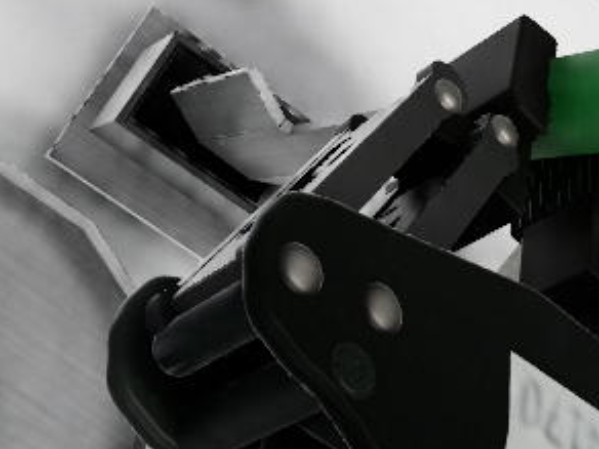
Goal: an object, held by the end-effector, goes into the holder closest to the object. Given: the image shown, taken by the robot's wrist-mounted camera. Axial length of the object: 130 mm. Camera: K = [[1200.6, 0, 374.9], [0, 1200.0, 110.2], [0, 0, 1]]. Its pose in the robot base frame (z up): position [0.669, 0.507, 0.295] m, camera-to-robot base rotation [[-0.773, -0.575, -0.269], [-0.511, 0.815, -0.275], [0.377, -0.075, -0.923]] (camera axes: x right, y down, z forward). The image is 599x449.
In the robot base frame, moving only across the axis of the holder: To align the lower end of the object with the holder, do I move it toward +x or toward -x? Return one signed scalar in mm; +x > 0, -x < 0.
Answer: 0.1
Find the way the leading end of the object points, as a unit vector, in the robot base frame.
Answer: [0.13, 0.12, -0.98]
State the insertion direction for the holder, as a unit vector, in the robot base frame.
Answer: [0.00, 0.00, -1.00]
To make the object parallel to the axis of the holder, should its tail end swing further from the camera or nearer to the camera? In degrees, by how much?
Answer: 10° nearer
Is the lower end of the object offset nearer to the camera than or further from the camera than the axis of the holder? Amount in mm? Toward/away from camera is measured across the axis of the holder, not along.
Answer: 0.3 mm further
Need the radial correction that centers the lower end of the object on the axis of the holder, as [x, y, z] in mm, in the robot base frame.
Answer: [0.1, 0.2, 0.0]
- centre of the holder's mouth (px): (234, 137)
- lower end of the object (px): (239, 136)
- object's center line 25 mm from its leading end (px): (291, 126)
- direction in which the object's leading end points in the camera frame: [-0.53, 0.10, 0.84]
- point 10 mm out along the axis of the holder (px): (247, 134)
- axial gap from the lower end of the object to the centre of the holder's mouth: 2.8 mm
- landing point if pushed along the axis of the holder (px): (235, 136)
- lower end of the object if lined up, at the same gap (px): (238, 136)
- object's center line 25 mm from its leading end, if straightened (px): (272, 129)
